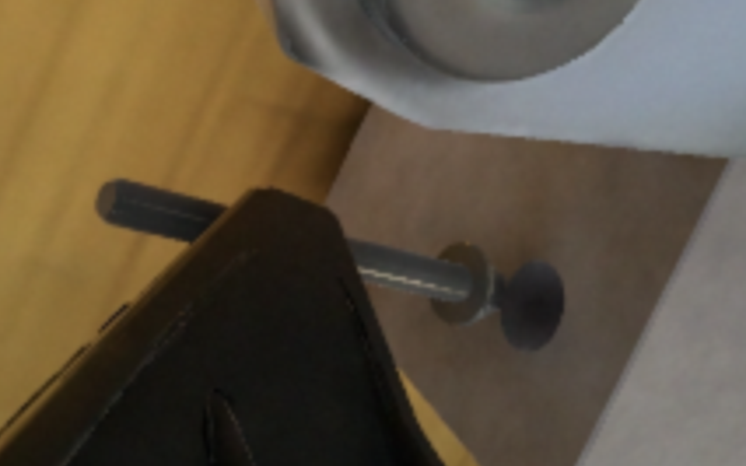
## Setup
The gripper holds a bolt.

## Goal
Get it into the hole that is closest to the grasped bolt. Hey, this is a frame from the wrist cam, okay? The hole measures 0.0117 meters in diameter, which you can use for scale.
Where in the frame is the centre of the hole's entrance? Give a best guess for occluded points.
(531, 305)
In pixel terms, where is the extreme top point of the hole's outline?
(543, 260)
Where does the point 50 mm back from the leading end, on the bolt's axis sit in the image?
(185, 218)
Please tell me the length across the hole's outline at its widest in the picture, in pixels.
94 px
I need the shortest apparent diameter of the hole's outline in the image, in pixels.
63 px
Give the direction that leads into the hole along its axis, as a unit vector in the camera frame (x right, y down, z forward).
[0.81, 0.37, 0.45]
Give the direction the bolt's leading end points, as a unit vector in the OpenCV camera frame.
[0.73, 0.32, 0.61]
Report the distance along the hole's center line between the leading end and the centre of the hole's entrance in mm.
2.9 mm
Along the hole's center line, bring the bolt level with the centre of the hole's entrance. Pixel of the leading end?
(503, 295)
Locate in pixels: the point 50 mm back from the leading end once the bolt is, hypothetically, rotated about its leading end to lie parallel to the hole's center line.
(154, 182)
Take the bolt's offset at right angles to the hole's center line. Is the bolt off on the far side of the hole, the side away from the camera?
Yes
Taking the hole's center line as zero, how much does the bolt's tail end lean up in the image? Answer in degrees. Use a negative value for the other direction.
-3
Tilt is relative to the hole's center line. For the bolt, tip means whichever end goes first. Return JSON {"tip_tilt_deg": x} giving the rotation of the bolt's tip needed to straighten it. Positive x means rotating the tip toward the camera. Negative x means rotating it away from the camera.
{"tip_tilt_deg": 10}
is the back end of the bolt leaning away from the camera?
no
